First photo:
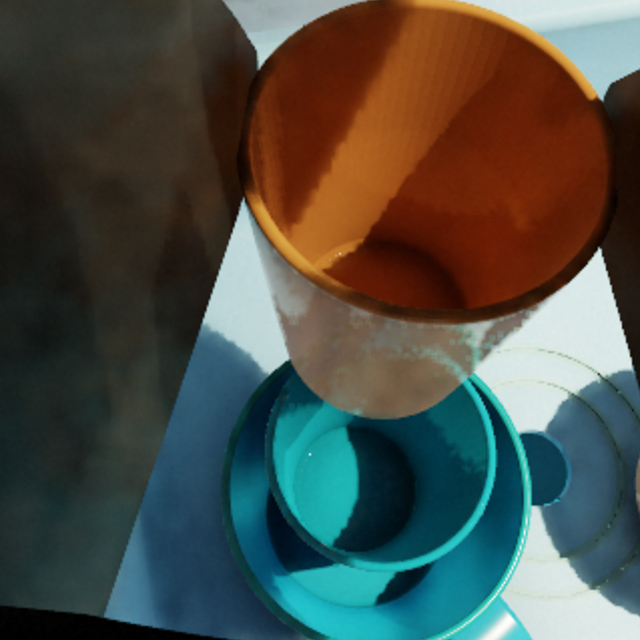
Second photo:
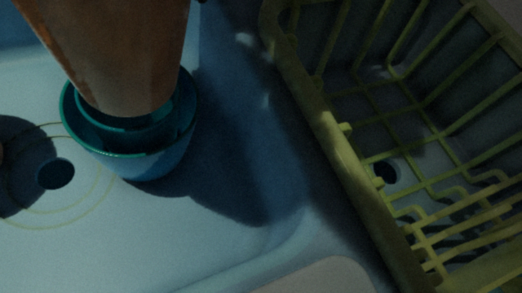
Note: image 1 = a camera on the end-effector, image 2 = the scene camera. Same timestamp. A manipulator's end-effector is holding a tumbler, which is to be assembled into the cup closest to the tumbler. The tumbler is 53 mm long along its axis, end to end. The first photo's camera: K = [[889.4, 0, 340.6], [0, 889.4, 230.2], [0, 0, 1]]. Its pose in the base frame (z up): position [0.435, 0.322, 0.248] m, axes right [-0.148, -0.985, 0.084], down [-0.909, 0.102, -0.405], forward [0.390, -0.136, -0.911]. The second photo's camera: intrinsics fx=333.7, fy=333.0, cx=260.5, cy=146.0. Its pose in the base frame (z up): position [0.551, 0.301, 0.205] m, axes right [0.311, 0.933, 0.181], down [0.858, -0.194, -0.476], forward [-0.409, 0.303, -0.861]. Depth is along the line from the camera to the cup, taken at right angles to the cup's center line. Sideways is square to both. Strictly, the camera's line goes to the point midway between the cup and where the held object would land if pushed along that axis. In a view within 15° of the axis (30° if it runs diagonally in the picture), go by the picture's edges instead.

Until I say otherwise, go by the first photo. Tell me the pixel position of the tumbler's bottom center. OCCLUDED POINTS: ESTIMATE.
(379, 326)

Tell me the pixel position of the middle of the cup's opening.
(381, 447)

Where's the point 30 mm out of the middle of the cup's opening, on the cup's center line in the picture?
(407, 409)

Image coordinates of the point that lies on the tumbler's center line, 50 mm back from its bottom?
(426, 154)

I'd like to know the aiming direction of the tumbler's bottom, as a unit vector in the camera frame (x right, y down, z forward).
[-0.07, 0.47, 0.88]

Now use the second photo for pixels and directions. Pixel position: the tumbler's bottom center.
(128, 77)

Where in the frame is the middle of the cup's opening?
(130, 88)

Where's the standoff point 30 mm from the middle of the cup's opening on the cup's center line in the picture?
(115, 30)

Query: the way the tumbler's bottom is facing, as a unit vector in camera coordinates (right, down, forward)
[-0.21, 0.42, 0.88]

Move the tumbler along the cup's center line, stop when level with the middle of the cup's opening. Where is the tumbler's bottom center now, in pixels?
(138, 117)

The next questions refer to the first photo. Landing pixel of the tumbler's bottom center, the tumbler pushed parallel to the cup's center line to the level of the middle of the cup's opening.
(363, 366)

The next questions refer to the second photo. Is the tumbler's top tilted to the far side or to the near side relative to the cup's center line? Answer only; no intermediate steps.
Near side

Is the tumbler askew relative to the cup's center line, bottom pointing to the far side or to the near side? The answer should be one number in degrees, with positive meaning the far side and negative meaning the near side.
4

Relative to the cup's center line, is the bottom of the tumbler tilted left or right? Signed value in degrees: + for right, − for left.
0

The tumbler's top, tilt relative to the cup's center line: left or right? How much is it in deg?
0°

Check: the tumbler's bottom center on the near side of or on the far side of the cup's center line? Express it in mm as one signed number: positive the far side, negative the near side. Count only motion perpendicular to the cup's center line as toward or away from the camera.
-14.8

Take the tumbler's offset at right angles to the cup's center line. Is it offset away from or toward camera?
Toward

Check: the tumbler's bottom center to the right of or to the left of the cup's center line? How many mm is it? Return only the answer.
Right, 0.4 mm
